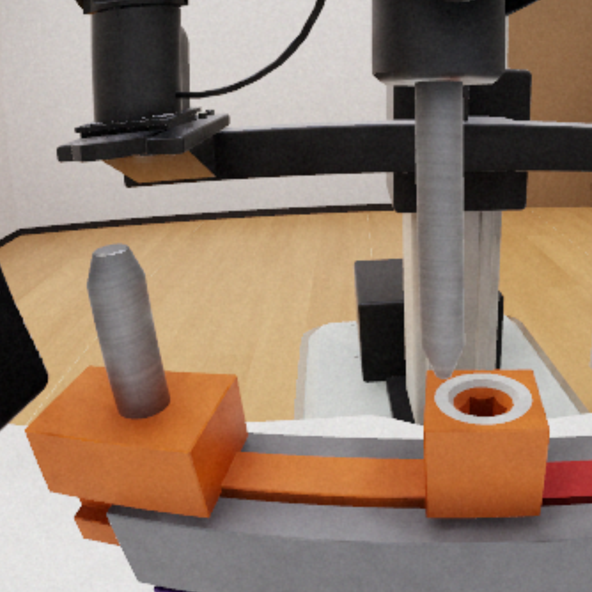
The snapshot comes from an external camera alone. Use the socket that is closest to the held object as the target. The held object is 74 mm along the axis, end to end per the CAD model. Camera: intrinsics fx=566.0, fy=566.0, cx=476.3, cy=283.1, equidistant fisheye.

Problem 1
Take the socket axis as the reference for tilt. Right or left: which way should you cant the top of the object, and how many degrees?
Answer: Right, 1.6 degrees
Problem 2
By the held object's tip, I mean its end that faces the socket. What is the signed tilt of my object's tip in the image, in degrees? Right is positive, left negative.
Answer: 1.6°
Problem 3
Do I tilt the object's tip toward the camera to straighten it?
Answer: No.
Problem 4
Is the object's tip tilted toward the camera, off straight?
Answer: Yes.
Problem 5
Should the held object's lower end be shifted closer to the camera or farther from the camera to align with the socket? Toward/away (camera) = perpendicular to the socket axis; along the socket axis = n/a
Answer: farther
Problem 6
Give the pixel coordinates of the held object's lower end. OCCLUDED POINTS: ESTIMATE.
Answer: (443, 377)
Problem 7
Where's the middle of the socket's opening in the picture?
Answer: (483, 397)
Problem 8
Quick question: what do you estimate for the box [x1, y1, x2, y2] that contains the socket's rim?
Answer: [451, 380, 515, 415]
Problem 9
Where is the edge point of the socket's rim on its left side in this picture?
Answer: (450, 396)
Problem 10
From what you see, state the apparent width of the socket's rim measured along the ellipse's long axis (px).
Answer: 64
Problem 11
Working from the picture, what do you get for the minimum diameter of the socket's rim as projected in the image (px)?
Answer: 34
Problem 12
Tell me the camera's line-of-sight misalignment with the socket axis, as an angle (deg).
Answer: 58.3
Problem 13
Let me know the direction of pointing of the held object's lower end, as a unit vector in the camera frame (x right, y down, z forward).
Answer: [0.00, 0.96, 0.28]
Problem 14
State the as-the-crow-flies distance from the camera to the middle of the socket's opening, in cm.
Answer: 8.8 cm
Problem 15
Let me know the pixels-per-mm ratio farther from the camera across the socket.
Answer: 3.4
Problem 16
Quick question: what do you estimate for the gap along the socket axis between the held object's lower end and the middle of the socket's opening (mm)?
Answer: 6.3
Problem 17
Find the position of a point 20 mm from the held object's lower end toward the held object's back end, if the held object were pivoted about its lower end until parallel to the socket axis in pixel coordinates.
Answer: (444, 240)
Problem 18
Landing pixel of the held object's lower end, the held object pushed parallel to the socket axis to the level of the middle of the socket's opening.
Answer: (443, 414)
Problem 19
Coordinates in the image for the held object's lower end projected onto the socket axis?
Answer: (484, 361)
